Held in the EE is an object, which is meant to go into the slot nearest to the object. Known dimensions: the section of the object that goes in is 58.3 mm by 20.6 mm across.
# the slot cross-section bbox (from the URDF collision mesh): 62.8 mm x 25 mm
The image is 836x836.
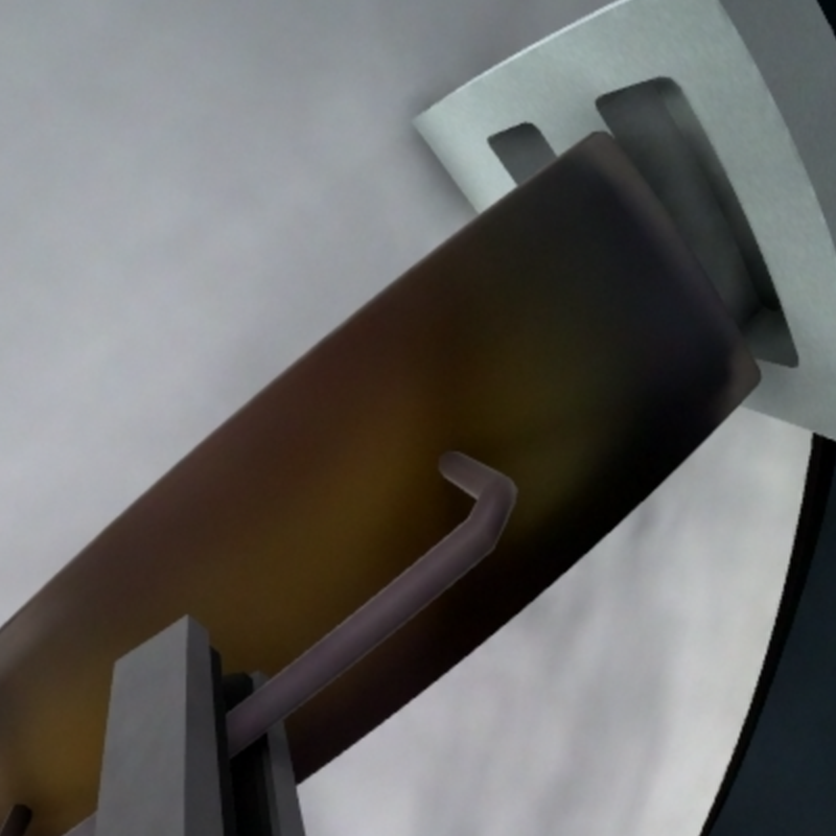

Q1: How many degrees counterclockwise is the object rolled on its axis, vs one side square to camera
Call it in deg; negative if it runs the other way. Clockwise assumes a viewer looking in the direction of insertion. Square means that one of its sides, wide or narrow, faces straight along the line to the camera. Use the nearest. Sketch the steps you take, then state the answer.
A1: Across its leading end, its midline runs from [583, 141] to [737, 377]
Square to the camera, that would run from [570, 155] to [756, 374]
So it's rolled about 14° clockwise
Final answer: -14
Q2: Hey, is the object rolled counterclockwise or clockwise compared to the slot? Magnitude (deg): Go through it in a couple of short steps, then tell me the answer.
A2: Across its leading end, its midline runs from [583, 141] to [737, 377]
Matched to the slot, that would run from [599, 133] to [719, 375]
So it's rolled about 12° counterclockwise
Final answer: 12 degrees counterclockwise
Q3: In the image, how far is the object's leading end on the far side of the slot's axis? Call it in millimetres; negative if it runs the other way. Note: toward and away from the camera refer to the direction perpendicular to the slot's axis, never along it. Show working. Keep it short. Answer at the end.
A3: Leading end at [669, 260], slot at [706, 229]
Gap along the axis ≈ 7.6 mm
Pushed straight in, it lands at [689, 242]
Its miss has a component of 20.5 px away from the camera
Scale that way ≈ 2.78 px/mm
Offset = 20.5 / 2.78 = 7.4 mm
Final answer: 7.4
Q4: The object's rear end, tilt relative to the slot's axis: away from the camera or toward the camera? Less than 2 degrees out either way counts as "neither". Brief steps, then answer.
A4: Leading end at [669, 260]
50 mm back along its center line: [500, 406]
If it were straight, that would be at [498, 406]
The difference has a component of 1.5 px toward the camera
At about 1.41 px/mm, that's 1.5 / 1.41 = 1.1 mm
Its rear end leans asin(1.1 / 50) = 1° that way, so its leading end points away from the camera
Final answer: neither
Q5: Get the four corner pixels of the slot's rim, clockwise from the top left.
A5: [589, 98], [671, 73], [802, 370], [720, 350]
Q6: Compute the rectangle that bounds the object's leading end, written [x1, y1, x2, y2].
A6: [562, 124, 767, 377]
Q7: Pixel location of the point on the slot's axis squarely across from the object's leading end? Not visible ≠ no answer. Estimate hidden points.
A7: [685, 248]
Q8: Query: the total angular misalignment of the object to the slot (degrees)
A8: 1
